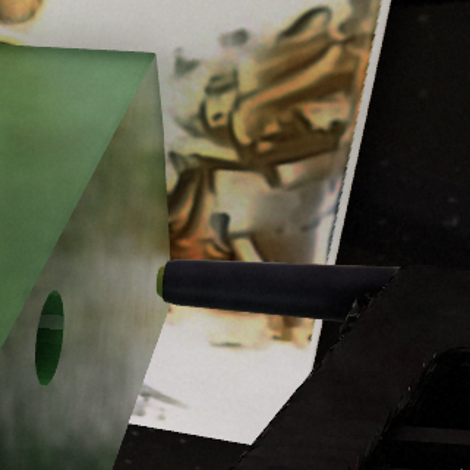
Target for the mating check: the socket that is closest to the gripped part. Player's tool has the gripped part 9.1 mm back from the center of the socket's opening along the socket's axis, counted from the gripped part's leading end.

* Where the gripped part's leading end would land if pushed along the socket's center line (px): (76, 275)
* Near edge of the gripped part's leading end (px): (154, 280)
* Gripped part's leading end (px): (159, 280)
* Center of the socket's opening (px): (50, 337)
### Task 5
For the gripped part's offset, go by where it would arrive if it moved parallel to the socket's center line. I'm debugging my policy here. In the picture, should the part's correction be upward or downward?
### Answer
Downward
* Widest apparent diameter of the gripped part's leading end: 44 px
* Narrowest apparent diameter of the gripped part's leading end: 9 px
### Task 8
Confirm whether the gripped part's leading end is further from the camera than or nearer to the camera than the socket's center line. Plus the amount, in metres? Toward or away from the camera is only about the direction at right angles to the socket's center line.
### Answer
0.0075 m further
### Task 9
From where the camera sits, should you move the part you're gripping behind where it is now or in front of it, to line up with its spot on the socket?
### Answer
In front
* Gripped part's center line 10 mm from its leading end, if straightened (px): (251, 286)
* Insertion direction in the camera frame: [-1.00, -0.05, 0.06]
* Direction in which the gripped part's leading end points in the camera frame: [-1.00, -0.05, 0.07]
